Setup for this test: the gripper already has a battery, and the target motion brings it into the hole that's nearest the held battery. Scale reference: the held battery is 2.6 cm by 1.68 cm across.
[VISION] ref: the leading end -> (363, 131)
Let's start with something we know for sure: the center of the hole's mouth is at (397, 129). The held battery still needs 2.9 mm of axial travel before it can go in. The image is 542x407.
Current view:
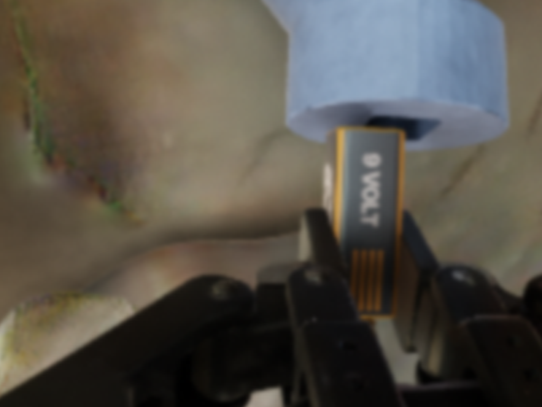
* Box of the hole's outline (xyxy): [354, 114, 445, 141]
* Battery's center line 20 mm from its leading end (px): (360, 210)
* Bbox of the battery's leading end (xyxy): [324, 126, 407, 136]
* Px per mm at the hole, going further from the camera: 0.8
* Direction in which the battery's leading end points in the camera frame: [0.04, -1.00, 0.04]
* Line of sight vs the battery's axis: 86 degrees
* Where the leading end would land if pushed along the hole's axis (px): (363, 120)
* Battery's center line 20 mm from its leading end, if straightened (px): (360, 210)
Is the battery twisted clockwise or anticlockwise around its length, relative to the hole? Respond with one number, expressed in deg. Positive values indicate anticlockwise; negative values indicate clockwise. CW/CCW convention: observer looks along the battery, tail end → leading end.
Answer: 0
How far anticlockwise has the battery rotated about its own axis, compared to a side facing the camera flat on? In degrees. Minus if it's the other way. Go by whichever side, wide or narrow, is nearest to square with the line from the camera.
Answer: -10
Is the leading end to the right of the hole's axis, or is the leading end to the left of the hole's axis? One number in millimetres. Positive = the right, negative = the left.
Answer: -8.8
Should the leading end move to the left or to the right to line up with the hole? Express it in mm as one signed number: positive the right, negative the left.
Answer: 8.8
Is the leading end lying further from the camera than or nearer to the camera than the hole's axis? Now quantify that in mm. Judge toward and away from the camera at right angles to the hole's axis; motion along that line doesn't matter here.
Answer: Can't tell exactly from this view: probably between 19.0 mm nearer and 5.0 mm nearer. A closer look or another angle would help.
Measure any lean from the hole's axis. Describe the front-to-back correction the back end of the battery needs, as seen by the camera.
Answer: Leaning toward the camera
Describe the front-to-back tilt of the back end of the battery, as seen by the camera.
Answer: Leaning away from the camera
